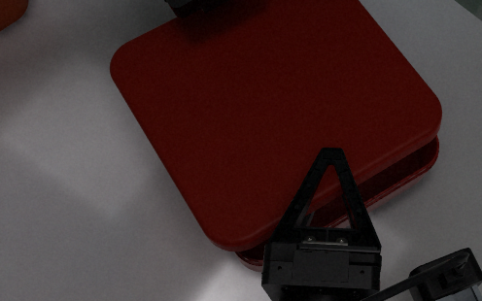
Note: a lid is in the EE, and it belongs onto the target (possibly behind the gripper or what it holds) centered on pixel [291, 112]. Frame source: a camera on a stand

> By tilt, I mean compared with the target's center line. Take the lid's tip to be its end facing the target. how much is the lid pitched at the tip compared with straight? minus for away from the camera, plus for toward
+12°
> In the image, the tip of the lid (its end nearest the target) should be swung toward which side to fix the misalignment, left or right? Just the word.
left
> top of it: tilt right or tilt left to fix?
right
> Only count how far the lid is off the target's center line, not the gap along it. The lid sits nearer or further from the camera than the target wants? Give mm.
Further, 1 mm.
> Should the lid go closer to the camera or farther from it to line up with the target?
Closer
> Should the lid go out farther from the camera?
No
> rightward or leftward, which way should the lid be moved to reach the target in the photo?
rightward
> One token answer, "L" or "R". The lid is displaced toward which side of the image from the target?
L
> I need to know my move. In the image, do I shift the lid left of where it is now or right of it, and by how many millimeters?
Right of it, 12 mm
